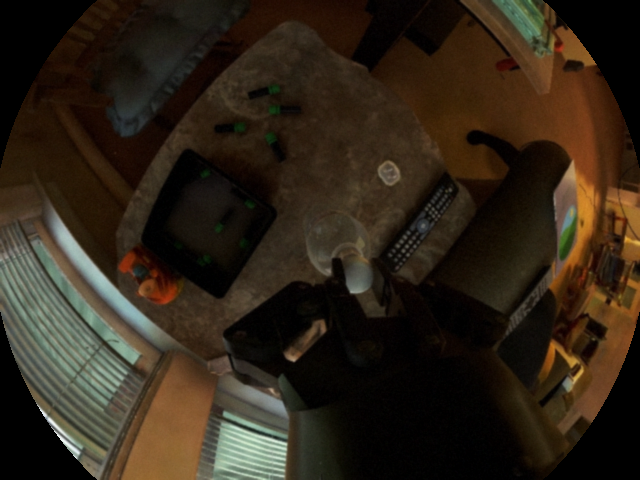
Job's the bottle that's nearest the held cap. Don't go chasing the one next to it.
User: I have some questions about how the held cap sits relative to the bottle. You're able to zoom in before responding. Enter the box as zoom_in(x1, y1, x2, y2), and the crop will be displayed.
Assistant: zoom_in(290, 230, 390, 330)
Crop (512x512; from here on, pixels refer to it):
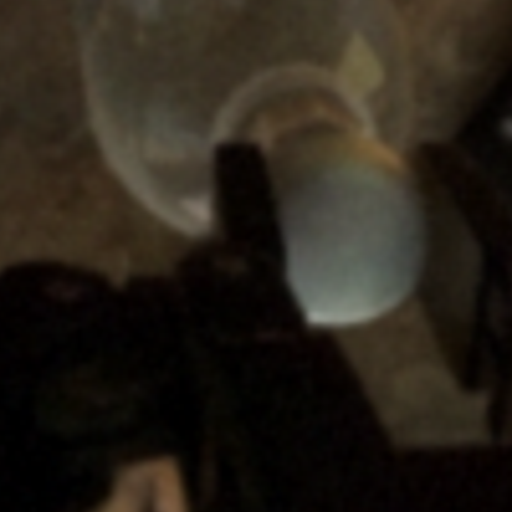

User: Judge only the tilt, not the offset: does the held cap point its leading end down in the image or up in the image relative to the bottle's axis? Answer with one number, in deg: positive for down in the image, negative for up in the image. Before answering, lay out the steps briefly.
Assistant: Leading end at (333, 218)
10 mm back along its center line: (344, 243)
If it were straight, that would be at (351, 245)
The difference has a component of 2.1 px up in the image
At about 6.42 px/mm, that's 2.1 / 6.42 = 0.3 mm
Its rear end leans asin(0.3 / 10) = 2° that way, so its leading end points down in the image
So: 2

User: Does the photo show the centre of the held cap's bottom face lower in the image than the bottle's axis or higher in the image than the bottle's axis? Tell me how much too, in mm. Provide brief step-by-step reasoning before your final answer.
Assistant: Leading end at (333, 218), bottle at (314, 175)
Gap along the axis ≈ 9.4 mm
Pushed straight on, it lands at (318, 195)
Its miss has a component of 20.6 px down in the image
Scale that way ≈ 5.95 px/mm
Offset = 20.6 / 5.95 = 3.5 mm
So: Lower, 3.5 mm
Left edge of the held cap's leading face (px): (244, 220)
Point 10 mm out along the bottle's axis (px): (330, 198)
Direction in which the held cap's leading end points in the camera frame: [-0.01, -0.22, 0.98]
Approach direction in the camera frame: [-0.11, -0.25, 0.96]
